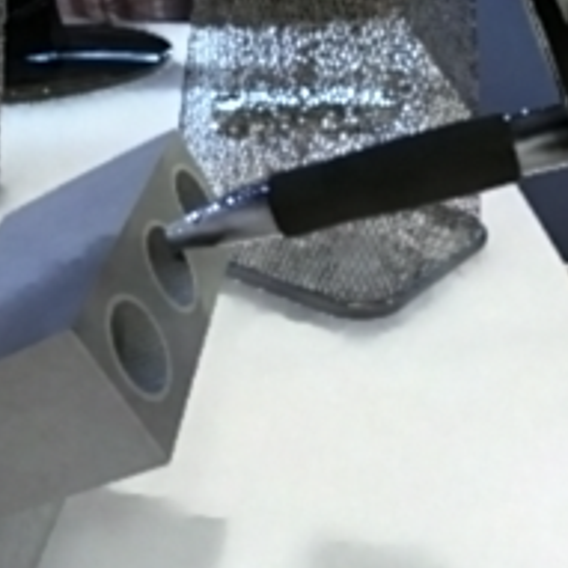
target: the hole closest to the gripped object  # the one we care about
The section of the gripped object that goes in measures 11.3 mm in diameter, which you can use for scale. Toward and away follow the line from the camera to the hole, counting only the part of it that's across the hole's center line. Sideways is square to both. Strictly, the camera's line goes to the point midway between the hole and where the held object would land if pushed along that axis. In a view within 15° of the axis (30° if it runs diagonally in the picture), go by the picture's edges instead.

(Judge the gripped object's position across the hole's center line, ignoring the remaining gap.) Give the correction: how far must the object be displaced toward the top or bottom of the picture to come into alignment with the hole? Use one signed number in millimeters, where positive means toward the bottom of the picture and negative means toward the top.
+4 mm
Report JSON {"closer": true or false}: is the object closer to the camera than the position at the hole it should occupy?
{"closer": false}
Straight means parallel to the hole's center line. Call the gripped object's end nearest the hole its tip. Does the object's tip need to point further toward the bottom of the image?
Yes
